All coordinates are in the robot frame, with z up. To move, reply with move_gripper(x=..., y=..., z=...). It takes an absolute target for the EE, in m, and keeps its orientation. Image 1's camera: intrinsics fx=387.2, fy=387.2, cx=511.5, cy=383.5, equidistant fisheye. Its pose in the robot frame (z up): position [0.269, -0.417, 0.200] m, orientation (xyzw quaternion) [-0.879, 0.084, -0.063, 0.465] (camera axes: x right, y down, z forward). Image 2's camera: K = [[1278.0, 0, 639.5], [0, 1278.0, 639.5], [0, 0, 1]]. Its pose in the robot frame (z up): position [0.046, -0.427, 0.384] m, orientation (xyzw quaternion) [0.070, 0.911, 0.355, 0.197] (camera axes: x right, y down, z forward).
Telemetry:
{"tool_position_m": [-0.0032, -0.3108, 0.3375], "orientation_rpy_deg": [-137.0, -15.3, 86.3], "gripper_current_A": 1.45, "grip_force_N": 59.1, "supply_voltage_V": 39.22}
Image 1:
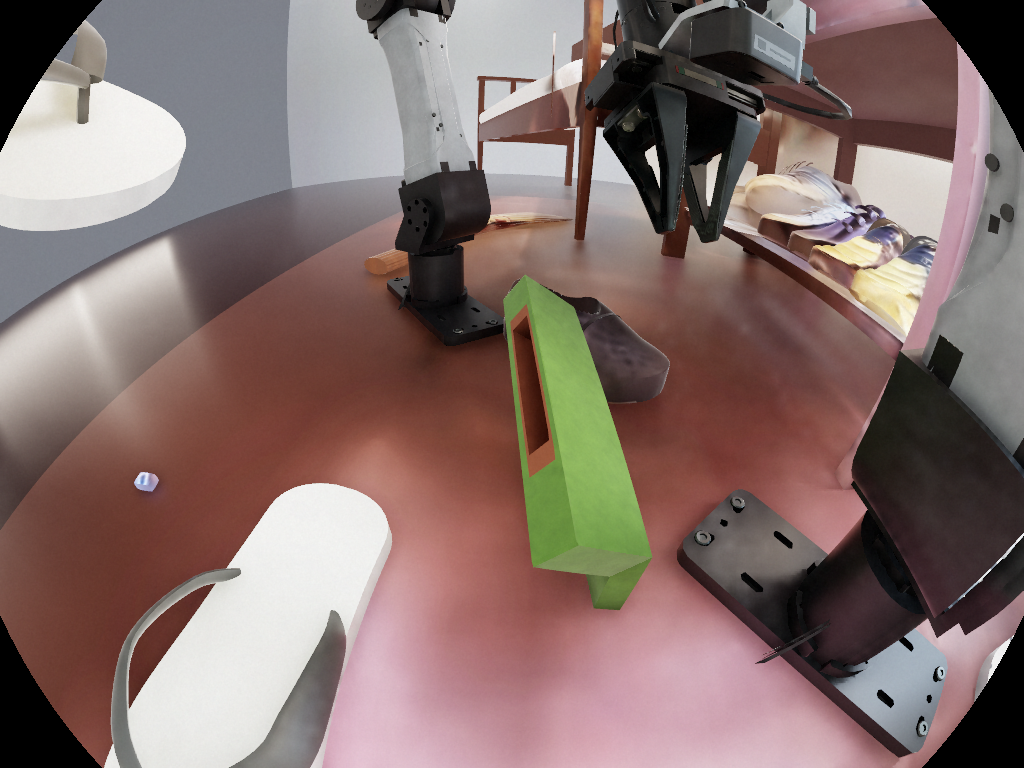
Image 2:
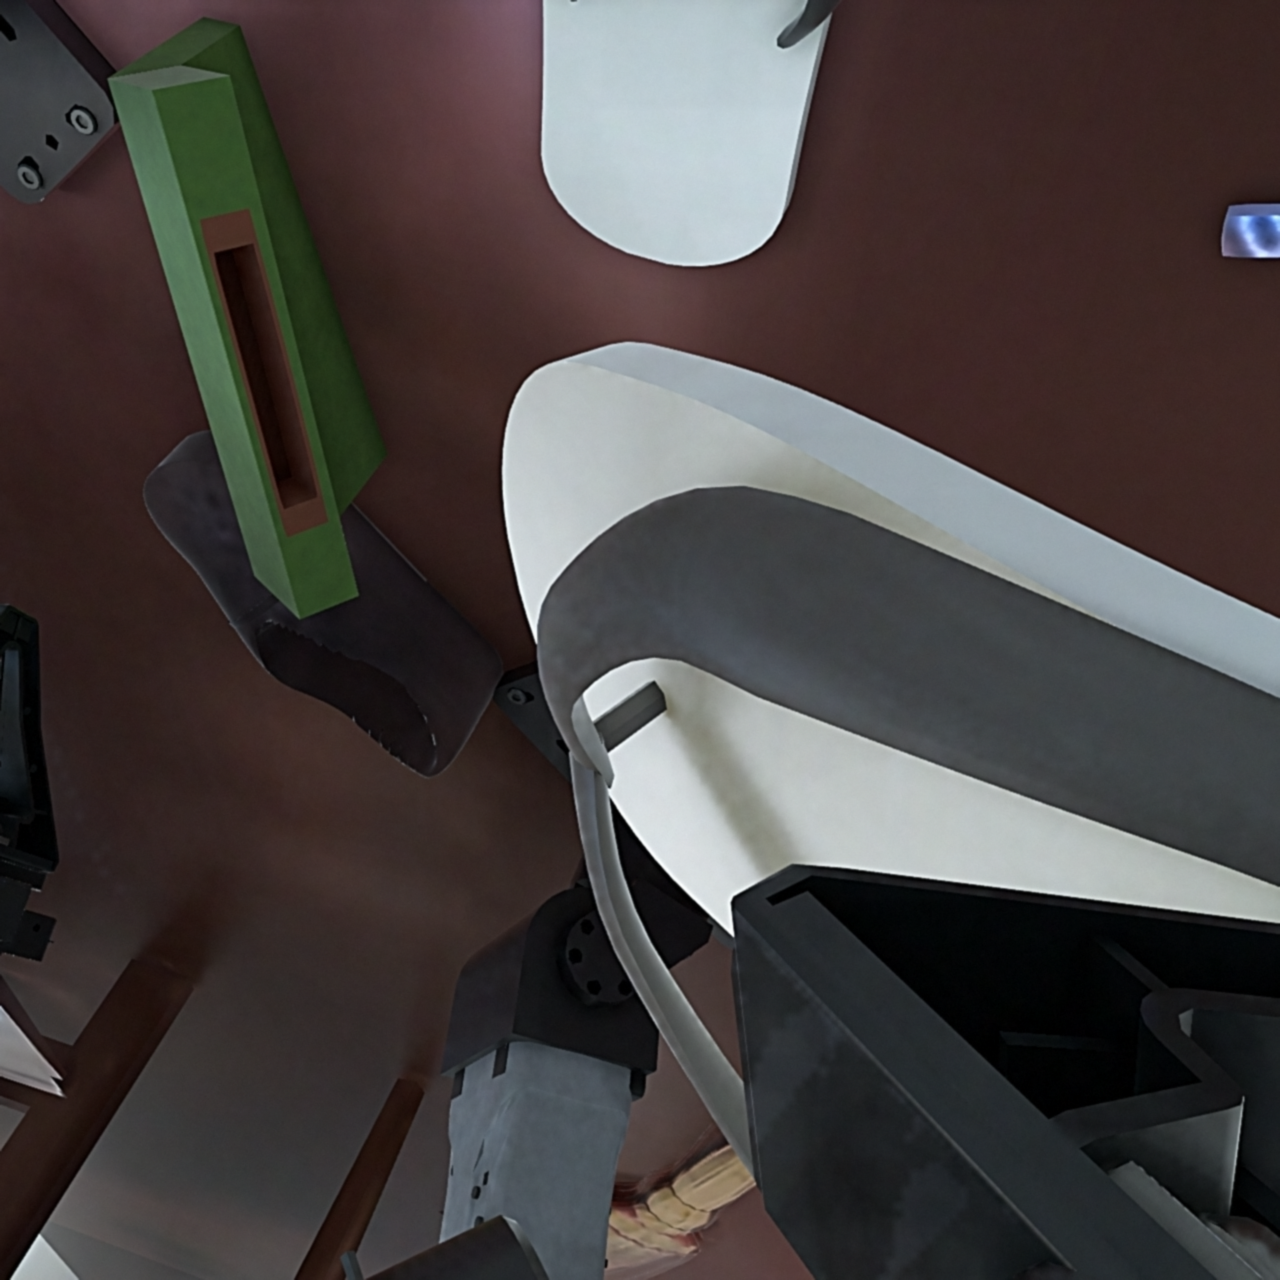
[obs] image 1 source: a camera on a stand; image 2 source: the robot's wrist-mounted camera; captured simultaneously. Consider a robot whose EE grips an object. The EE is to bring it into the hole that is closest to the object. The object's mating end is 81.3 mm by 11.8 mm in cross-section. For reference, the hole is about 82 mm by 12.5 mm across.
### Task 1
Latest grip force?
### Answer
59.1 N

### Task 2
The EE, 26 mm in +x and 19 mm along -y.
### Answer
move_gripper(x=0.0228, y=-0.3298, z=0.3375)
